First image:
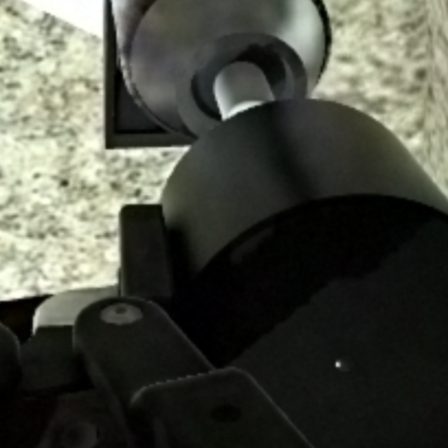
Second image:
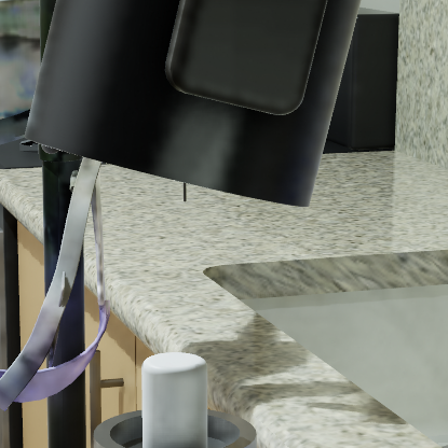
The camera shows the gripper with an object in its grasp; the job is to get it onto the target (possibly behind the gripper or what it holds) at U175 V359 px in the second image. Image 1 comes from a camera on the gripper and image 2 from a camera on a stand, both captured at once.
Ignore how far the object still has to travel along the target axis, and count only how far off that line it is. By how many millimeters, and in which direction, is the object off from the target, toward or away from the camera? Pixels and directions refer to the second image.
1 mm toward the camera

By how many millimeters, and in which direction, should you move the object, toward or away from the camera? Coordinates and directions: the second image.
1 mm away from the camera

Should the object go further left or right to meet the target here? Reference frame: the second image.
right

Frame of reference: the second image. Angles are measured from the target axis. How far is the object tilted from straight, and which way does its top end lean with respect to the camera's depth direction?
7 degrees, top end away from the camera

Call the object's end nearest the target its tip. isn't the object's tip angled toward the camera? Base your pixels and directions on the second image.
yes

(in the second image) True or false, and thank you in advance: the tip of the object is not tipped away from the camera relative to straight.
True

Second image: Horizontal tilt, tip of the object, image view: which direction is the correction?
Right
